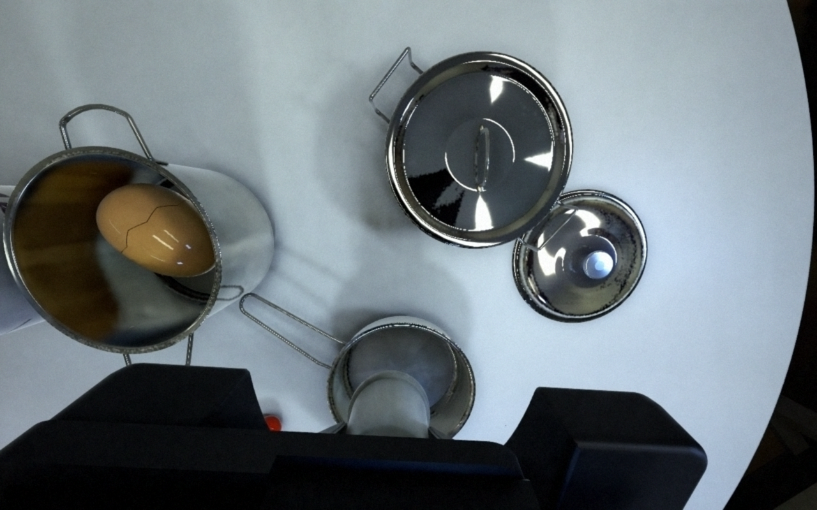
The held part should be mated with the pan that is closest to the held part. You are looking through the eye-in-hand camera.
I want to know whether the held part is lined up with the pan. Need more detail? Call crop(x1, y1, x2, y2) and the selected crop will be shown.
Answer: crop(270, 180, 590, 500)
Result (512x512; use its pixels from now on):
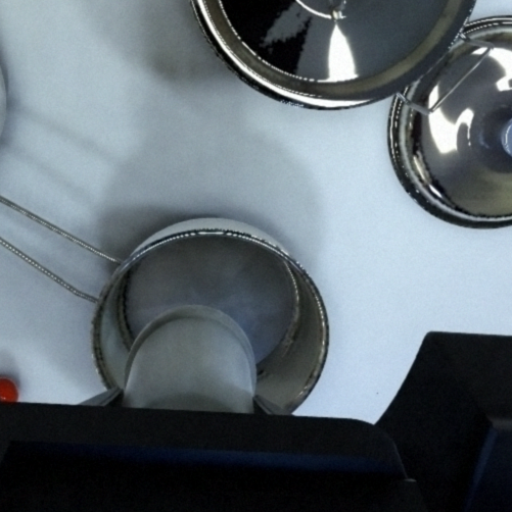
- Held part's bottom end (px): (190, 370)
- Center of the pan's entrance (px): (210, 341)
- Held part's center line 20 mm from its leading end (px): (189, 402)
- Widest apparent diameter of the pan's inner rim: 226 px
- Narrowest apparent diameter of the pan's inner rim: 201 px
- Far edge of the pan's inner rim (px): (206, 438)
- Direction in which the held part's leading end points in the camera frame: [-0.04, 0.04, 1.00]
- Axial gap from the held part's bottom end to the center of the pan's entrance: 27.3 mm
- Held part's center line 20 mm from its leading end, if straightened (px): (187, 416)
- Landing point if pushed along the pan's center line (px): (193, 323)
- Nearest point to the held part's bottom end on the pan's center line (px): (209, 390)

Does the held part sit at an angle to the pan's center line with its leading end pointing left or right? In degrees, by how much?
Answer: Left, 1 degree

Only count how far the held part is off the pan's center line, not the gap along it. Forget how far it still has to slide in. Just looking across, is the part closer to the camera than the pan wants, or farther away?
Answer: closer

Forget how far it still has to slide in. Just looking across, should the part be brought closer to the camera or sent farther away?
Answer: farther away

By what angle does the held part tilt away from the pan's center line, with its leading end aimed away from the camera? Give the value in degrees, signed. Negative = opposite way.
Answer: 13

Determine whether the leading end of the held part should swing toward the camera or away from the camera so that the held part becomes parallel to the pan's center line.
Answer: Toward
